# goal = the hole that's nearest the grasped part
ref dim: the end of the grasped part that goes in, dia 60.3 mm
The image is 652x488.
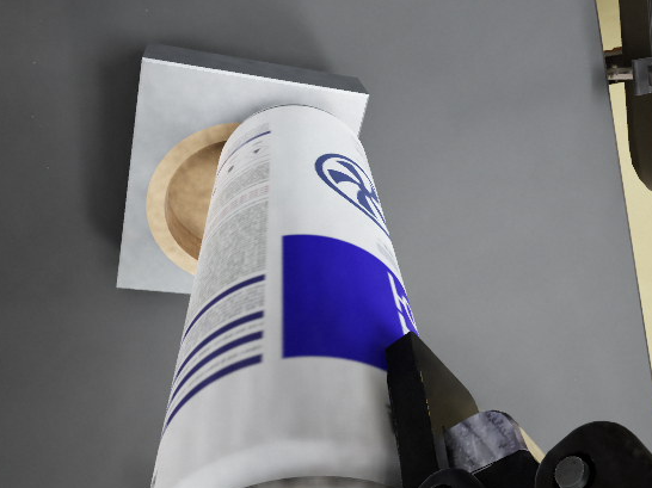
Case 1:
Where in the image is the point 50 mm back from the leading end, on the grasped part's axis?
(295,234)

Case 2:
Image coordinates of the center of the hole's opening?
(239,207)

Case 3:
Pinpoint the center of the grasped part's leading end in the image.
(293,169)

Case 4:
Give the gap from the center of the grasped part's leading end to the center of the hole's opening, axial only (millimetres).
11 mm

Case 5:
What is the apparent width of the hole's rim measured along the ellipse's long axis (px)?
149 px

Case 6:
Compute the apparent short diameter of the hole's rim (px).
130 px

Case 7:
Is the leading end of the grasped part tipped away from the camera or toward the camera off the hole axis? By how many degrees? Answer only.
0 deg

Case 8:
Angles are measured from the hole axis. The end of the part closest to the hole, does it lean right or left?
It leans right.

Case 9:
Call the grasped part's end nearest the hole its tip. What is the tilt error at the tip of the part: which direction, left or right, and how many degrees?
Right, 5°

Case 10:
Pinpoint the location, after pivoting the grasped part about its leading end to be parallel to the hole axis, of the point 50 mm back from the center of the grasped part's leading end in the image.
(309,231)

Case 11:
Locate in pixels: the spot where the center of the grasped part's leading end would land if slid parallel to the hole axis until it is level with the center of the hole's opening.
(290,158)

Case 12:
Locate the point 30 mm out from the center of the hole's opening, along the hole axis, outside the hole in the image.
(242,244)

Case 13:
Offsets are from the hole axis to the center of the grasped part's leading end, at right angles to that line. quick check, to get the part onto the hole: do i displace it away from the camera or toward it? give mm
away from the camera, 20 mm

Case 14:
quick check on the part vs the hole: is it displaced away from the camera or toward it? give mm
toward the camera, 20 mm

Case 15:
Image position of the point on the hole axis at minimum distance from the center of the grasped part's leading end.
(240,220)

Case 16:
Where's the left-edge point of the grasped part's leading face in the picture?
(222,177)

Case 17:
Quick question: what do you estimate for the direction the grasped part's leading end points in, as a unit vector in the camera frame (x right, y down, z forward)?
[-0.05, -0.41, 0.91]

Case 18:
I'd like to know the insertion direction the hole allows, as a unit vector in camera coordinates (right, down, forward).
[-0.14, -0.39, 0.91]

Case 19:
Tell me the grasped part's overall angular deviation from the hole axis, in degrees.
5 deg
